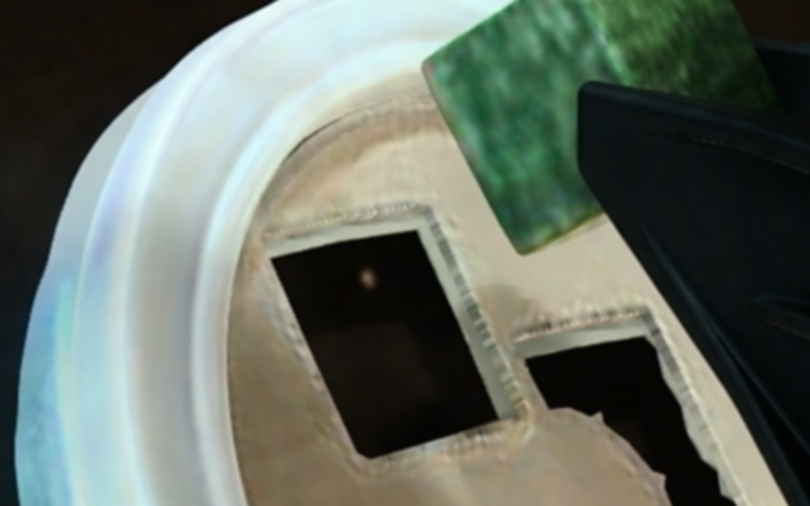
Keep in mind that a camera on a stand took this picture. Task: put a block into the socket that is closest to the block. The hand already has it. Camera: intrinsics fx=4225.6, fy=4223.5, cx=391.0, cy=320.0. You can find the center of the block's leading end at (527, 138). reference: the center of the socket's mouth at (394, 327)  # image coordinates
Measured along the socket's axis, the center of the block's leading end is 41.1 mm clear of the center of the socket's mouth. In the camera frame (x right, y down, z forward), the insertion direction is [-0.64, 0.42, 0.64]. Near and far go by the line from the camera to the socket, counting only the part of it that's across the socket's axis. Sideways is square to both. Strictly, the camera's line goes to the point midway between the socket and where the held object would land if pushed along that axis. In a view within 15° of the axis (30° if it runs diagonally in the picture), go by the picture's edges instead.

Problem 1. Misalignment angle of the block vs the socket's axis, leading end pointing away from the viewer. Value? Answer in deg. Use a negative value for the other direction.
-0.3

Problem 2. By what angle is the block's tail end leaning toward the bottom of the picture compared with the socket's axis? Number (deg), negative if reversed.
2.5

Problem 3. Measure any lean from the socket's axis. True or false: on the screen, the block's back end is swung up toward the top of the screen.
False

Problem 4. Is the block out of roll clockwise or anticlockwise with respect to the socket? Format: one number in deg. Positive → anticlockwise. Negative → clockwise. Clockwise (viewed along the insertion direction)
6.3

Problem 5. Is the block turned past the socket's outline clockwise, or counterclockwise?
counterclockwise

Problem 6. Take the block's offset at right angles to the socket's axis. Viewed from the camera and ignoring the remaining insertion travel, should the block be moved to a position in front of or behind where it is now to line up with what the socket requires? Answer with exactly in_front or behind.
behind

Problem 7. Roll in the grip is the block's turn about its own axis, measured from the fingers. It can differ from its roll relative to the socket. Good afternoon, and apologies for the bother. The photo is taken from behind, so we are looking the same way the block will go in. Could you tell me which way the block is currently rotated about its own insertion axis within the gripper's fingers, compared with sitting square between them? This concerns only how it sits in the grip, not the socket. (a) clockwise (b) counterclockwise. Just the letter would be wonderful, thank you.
b

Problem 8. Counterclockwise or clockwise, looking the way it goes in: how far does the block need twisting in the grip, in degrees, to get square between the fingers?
clockwise, 1.9 degrees

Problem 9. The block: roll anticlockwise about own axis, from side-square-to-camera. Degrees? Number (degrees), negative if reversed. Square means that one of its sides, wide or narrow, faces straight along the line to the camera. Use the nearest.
-5.8

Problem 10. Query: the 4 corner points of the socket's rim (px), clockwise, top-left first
(255, 237), (426, 199), (528, 415), (361, 463)

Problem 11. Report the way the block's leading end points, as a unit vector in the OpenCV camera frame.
[-0.67, 0.39, 0.64]

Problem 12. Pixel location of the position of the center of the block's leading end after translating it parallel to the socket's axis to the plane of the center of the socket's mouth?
(331, 271)

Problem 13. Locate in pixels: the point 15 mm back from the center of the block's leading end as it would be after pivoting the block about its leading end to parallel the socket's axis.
(603, 86)
